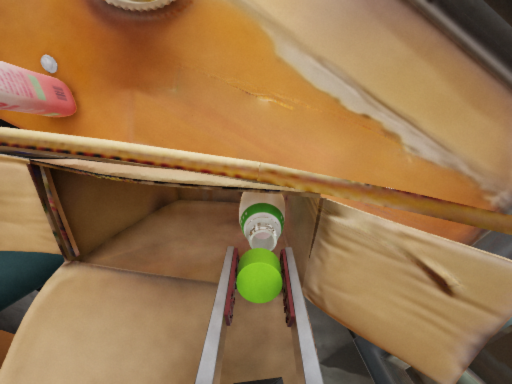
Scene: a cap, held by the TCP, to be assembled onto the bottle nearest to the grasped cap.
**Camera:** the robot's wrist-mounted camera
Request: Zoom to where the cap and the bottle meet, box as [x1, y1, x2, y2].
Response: [200, 210, 300, 310]
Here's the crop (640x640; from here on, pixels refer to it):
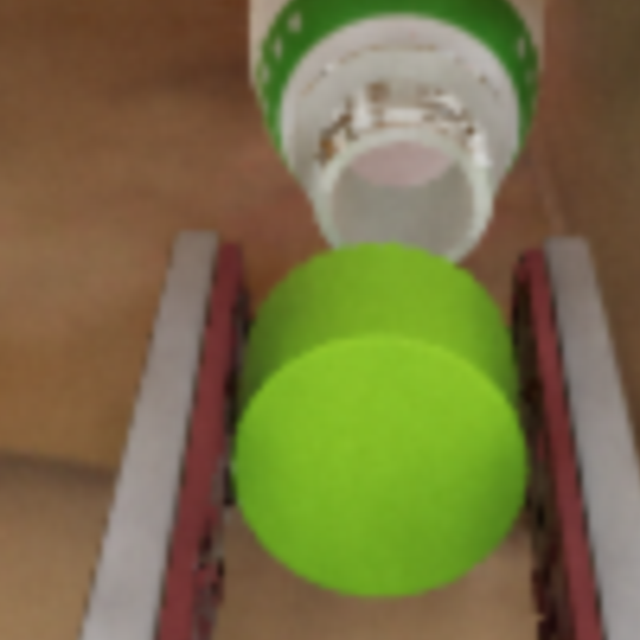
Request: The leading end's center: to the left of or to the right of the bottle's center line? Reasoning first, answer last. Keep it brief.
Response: Leading end at (379, 366), bottle at (402, 205)
Gap along the axis ≈ 26.4 mm
Pushed straight on, it lands at (378, 224)
Its miss has a component of 24.2 px left
Scale that way ≈ 7.04 px/mm
Offset = 24.2 / 7.04 = 3.4 mm
Final answer: Left
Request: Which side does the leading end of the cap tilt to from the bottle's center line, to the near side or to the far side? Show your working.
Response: Leading end at (379, 366)
10 mm back along its center line: (379, 427)
If it were straight, that would be at (379, 437)
The difference has a component of 9.8 px to the near side
At about 7.4 px/mm, that's 9.8 / 7.4 = 1.3 mm
Its tail end leans asin(1.3 / 10) = 7° that way, so its leading end points to the far side
Final answer: Far side
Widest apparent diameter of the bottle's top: 176 px
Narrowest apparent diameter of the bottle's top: 148 px
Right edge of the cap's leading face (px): (515, 364)
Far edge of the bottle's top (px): (404, 278)
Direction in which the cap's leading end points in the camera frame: [0.02, -0.17, 0.99]
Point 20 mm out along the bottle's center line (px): (406, 304)
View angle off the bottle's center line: 35°
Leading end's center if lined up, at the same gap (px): (408, 343)
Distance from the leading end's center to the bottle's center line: 4.7 mm
